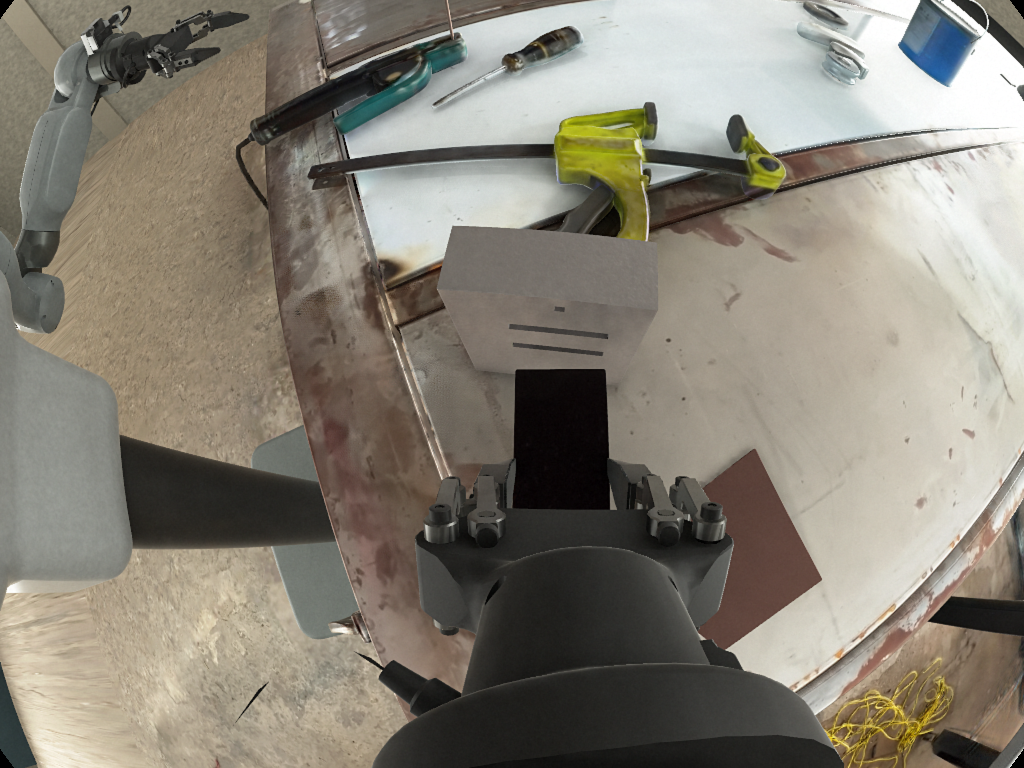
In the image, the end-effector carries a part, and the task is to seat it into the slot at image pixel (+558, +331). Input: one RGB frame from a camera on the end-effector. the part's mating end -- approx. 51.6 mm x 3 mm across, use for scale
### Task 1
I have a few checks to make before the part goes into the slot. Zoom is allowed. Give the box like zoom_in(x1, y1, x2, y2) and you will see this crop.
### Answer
zoom_in(390, 290, 680, 580)
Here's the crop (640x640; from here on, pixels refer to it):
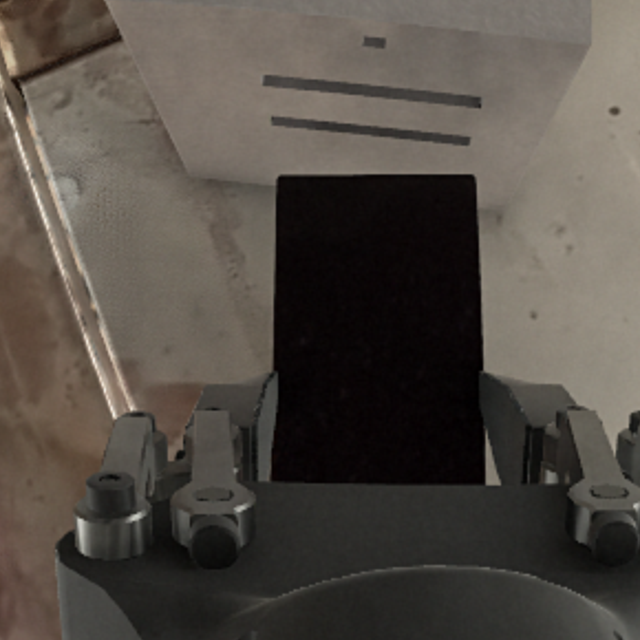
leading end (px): (376, 175)
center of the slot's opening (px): (371, 91)
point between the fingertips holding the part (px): (378, 385)
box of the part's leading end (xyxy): [276, 173, 476, 178]
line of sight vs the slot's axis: 66 degrees
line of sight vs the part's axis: 70 degrees
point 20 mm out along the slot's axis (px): (363, 166)
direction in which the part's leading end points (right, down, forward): [0.02, -0.95, 0.31]
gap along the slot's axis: 16.4 mm
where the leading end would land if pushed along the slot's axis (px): (382, 117)
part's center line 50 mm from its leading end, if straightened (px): (354, 368)
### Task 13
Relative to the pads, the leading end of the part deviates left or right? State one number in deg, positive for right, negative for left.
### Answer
0
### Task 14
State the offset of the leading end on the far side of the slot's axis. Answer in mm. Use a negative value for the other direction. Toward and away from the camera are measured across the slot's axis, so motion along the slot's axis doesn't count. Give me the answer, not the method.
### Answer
+16.3
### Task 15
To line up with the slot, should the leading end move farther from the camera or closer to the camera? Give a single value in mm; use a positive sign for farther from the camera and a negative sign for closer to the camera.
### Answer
-16.3
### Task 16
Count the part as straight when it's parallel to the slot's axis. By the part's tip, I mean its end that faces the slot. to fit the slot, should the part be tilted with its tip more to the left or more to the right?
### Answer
right
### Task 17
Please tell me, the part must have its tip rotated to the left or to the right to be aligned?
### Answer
To the right.
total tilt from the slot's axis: 7 degrees
